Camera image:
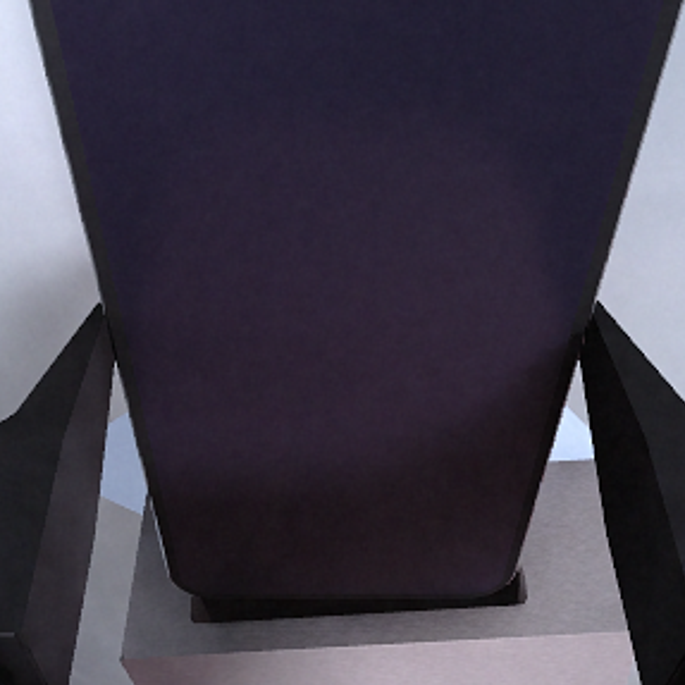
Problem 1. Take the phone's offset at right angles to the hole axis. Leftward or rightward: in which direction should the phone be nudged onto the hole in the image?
Rightward
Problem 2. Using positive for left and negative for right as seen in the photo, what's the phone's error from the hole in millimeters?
+2.8 mm
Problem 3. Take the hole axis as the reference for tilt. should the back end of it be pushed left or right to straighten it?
left
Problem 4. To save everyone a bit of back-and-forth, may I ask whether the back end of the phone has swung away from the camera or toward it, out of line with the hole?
Toward
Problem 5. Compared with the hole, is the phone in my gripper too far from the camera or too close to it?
It's too close to the camera.
